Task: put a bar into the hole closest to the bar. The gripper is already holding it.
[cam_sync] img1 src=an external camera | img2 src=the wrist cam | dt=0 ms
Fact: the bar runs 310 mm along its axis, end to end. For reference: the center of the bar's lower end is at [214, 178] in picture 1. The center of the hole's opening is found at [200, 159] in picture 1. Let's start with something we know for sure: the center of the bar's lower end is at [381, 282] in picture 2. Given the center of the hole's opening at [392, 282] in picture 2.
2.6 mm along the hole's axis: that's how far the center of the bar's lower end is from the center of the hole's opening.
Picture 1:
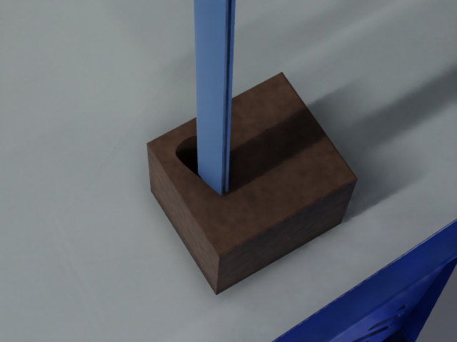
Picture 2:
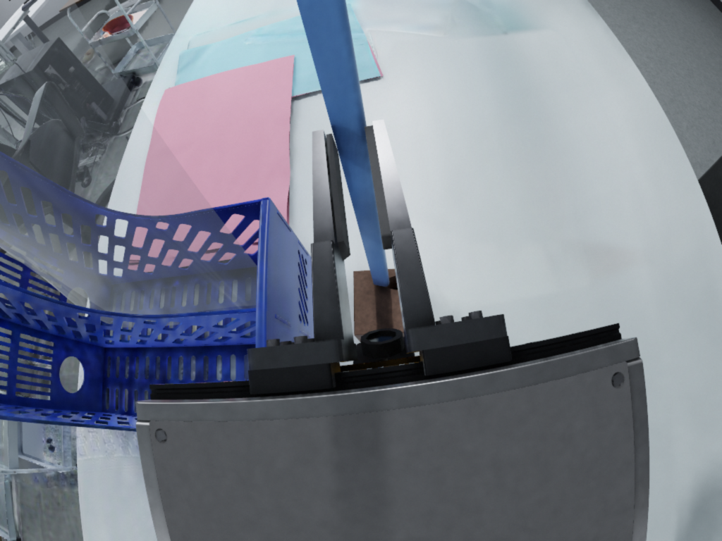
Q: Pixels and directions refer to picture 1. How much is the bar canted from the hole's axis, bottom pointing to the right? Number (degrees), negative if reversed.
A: +1

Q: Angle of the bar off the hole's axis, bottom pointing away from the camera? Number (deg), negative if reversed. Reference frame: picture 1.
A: -1

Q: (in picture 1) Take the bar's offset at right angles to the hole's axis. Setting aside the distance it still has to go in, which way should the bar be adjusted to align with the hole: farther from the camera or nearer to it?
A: Farther

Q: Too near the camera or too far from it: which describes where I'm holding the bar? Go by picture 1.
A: Too near the camera.

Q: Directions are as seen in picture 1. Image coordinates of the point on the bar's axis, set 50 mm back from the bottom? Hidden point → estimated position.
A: [215, 107]

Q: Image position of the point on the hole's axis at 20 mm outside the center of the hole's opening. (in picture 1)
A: [201, 133]

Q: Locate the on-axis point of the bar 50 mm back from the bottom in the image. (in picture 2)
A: [376, 258]

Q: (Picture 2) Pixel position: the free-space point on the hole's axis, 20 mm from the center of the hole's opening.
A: [391, 274]

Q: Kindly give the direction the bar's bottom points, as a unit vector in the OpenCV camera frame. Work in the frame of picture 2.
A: [0.12, 0.35, 0.93]

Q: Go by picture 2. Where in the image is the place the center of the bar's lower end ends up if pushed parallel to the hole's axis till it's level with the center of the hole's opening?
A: [381, 283]

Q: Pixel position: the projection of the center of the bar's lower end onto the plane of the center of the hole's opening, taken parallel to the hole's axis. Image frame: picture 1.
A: [214, 181]

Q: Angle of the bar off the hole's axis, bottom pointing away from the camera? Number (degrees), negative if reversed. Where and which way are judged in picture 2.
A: 0

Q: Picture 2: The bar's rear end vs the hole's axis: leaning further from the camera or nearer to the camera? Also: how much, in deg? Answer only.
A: 0°
